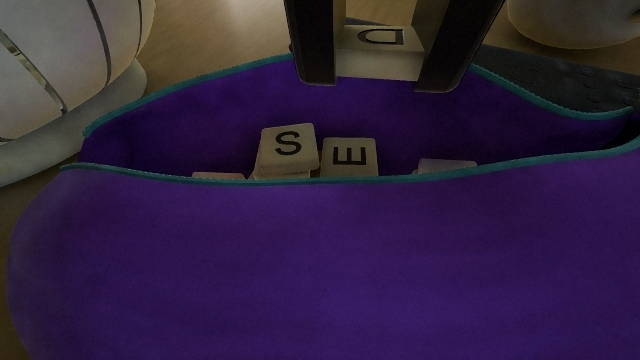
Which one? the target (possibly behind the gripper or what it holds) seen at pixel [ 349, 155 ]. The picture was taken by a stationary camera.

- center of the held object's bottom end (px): (376, 61)
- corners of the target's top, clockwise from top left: (323, 136), (375, 136), (379, 179), (319, 177)
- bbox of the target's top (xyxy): [319, 136, 379, 179]
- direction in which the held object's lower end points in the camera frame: [0.03, 0.70, 0.71]

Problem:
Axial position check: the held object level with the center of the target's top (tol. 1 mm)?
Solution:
no
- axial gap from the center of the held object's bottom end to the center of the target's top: 34 mm
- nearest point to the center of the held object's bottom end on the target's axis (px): (356, 53)
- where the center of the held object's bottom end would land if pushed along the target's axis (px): (361, 164)

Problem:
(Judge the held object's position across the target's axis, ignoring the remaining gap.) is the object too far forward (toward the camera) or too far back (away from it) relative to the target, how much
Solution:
too far forward, 3 mm

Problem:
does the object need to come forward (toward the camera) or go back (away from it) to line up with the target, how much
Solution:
back, 3 mm

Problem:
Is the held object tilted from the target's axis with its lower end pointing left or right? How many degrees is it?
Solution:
0.1 degrees left

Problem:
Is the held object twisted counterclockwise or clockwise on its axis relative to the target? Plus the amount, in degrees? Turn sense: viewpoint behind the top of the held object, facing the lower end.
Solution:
8.5 degrees clockwise

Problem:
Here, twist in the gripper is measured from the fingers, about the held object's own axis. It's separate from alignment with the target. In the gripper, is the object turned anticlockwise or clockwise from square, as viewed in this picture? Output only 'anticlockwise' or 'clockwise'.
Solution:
clockwise

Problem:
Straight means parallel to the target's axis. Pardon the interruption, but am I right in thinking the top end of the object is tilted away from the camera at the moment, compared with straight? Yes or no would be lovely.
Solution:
Yes

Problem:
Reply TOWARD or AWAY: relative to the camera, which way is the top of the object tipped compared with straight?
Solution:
AWAY

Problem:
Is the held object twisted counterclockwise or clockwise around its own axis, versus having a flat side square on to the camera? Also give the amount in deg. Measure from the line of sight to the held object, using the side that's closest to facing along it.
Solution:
0.6 degrees clockwise
